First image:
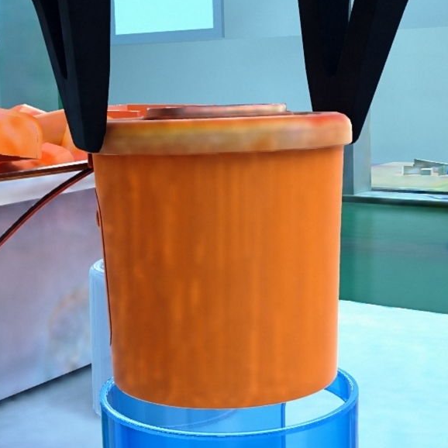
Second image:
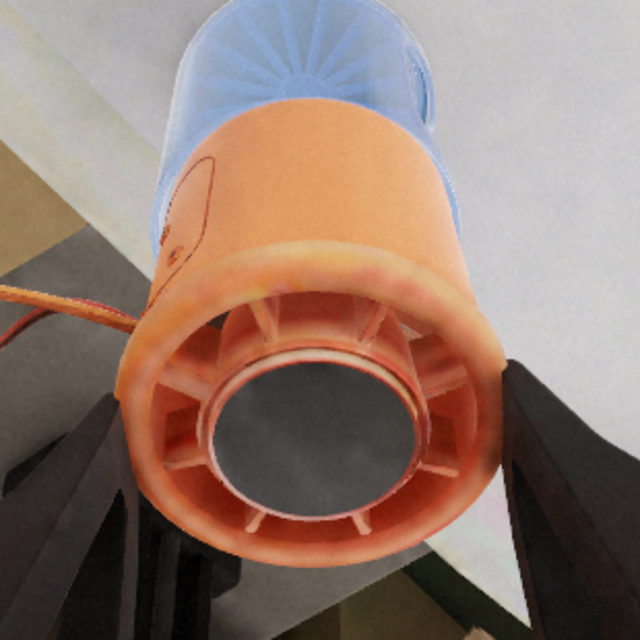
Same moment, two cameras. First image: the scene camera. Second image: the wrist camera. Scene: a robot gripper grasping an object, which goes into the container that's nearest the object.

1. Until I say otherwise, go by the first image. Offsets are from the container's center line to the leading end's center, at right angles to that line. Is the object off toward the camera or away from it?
away
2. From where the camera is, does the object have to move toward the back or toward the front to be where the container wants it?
front
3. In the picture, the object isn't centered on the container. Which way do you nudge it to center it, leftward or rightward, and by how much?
Rightward, 1 mm
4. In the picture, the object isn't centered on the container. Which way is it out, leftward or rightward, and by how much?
Leftward, 1 mm
